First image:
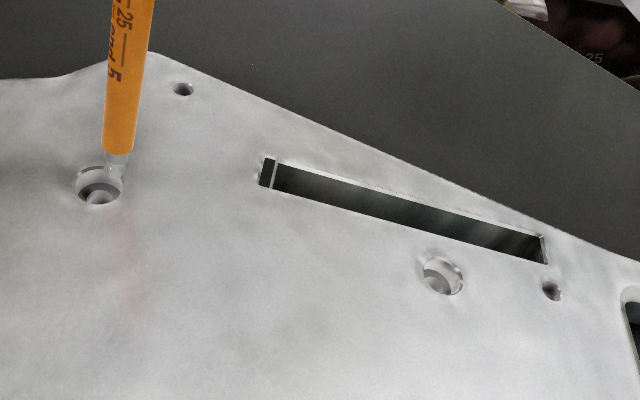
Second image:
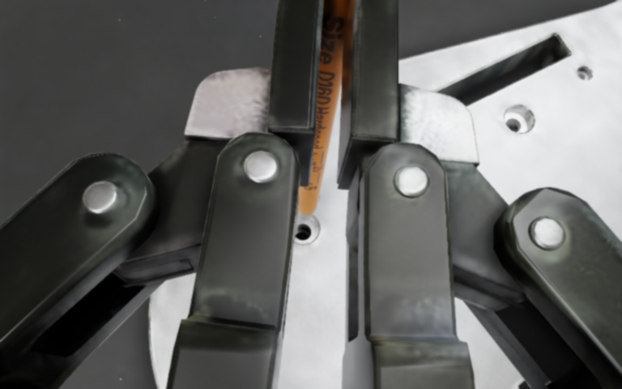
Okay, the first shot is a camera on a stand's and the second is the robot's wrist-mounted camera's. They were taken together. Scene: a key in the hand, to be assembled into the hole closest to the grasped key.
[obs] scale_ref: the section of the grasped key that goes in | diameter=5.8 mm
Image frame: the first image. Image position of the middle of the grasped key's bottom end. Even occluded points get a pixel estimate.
[114, 174]
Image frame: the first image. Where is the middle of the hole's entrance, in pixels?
[99, 184]
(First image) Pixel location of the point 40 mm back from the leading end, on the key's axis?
[127, 52]
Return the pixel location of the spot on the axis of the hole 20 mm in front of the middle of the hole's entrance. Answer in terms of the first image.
[96, 133]
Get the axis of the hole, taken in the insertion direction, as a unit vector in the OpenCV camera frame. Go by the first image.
[-0.28, 0.59, 0.75]
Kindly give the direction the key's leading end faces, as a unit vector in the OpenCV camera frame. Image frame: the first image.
[-0.35, 0.63, 0.70]
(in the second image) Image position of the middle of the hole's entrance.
[303, 228]
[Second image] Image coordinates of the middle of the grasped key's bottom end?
[305, 215]
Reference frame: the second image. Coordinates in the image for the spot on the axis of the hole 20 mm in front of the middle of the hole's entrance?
[304, 214]
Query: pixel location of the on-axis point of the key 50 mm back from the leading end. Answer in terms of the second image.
[313, 157]
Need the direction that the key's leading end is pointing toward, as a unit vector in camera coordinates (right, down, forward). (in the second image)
[-0.06, 0.38, 0.92]
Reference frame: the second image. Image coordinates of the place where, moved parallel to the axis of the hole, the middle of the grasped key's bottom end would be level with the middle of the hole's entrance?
[305, 216]
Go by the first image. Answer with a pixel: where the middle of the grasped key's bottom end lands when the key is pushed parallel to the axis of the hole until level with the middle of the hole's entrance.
[114, 177]
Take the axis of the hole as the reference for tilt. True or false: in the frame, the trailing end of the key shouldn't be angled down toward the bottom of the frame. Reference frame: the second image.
False
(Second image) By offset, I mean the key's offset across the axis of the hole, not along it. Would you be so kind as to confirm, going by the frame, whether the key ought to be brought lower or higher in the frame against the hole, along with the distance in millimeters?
Lower, 4 mm
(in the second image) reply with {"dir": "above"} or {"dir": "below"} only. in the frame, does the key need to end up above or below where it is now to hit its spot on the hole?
{"dir": "below"}
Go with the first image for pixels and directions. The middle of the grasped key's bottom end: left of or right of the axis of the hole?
right
